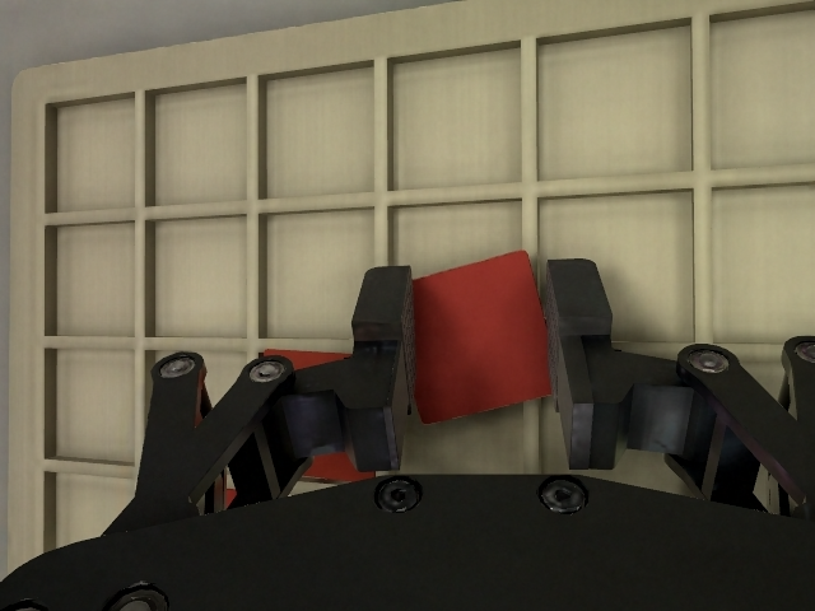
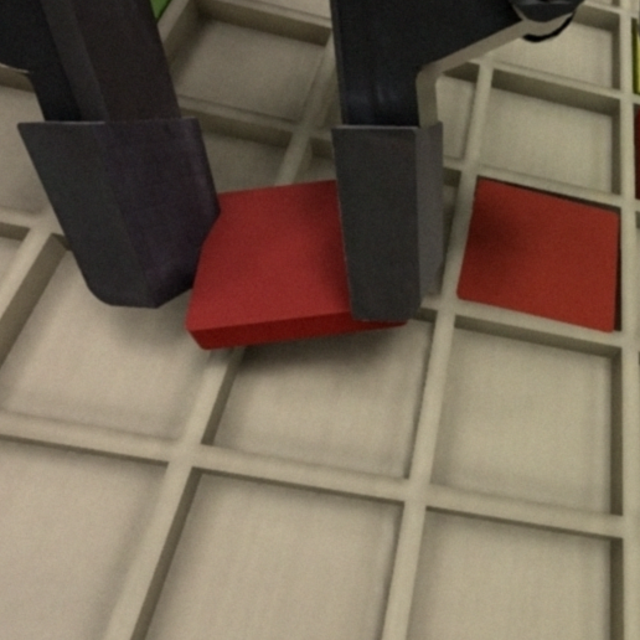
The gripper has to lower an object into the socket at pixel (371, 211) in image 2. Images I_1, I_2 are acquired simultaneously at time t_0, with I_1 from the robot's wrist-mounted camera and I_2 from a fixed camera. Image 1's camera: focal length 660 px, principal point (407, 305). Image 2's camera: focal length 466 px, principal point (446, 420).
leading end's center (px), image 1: (473, 336)
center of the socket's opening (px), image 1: (453, 425)
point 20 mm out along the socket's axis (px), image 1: (422, 445)
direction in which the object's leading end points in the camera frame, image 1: [0.11, -0.12, 0.99]
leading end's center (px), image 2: (308, 265)
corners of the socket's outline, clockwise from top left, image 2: (308, 136), (462, 170), (441, 295), (264, 259)
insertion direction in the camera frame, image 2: [-0.14, 0.36, 0.92]
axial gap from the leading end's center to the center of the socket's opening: 5.7 mm
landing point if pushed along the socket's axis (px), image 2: (313, 291)
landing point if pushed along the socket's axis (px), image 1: (480, 335)
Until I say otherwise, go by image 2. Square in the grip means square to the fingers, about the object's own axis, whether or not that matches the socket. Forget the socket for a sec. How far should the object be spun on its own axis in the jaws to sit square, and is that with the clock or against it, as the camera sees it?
13 degrees with the clock
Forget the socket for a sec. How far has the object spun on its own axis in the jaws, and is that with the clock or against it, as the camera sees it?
13 degrees against the clock
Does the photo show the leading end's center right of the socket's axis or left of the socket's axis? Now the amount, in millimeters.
9.9 mm left
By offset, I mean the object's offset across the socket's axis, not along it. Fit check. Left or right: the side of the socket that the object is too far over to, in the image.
Left
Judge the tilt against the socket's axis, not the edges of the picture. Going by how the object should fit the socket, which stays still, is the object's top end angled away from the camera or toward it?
The top end is angled 11 degrees away from the camera.
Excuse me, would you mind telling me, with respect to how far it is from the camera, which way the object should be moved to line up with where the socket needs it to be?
Farther from the camera
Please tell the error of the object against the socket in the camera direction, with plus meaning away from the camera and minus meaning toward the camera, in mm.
-15.0 mm
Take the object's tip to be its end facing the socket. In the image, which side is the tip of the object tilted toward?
Right
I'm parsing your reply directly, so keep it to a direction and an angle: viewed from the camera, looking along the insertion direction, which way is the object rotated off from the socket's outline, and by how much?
counterclockwise 14°
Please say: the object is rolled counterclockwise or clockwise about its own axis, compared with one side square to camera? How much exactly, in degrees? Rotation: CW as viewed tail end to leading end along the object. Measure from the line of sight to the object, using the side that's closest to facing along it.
16° clockwise
